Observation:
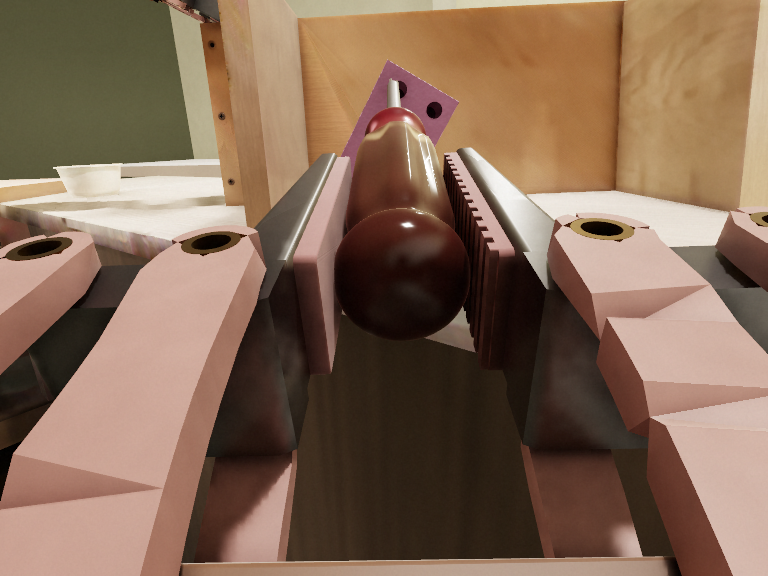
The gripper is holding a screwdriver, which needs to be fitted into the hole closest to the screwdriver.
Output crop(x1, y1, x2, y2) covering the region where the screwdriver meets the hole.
crop(340, 20, 440, 120)
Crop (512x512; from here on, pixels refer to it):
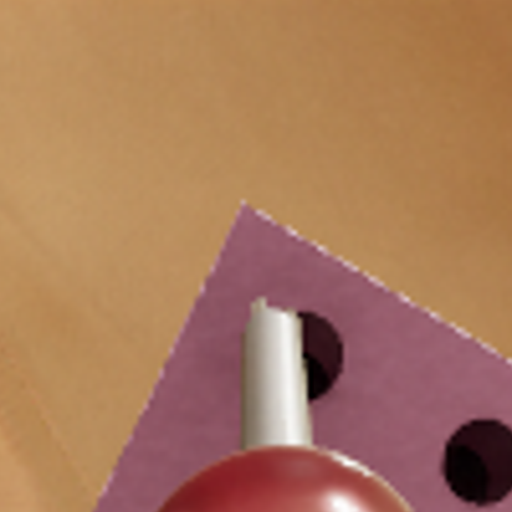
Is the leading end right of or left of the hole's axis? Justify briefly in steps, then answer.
Leading end at [270, 324], hole at [302, 356]
Gap along the axis ≈ 14.4 mm
Pushed straight in, it lands at [269, 341]
Its miss has a component of 33.4 px left
Scale that way ≈ 9.33 px/mm
Offset = 33.4 / 9.33 = 3.6 mm
Answer: Left
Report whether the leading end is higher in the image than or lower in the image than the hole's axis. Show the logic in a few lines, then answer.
Leading end at [270, 324], hole at [302, 356]
Gap along the axis ≈ 14.4 mm
Pushed straight in, it lands at [269, 341]
Its miss has a component of 15.7 px up in the image
Scale that way ≈ 10.16 px/mm
Offset = 15.7 / 10.16 = 1.5 mm
Answer: Higher
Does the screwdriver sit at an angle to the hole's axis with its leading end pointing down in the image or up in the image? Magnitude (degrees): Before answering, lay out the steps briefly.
Leading end at [270, 324]
50 mm back along its center line: [275, 429]
If it were straight, that would be at [276, 245]
The difference has a component of 182.1 px down in the image
At about 13.36 px/mm, that's 182.1 / 13.36 = 13.6 mm
Its rear end leans asin(13.6 / 50) = 16° that way, so its leading end points up in the image
Answer: Up, 16°
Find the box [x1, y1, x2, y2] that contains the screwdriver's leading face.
[240, 291, 300, 355]
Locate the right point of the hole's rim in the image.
[344, 356]
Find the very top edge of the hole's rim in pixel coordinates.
[302, 311]
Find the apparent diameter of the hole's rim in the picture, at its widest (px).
90 px
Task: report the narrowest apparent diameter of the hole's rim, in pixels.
81 px
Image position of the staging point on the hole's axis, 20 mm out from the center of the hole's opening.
[307, 333]
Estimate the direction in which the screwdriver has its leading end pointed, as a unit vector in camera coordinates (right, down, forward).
[0.01, -0.56, 0.83]
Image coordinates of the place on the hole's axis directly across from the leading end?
[305, 340]
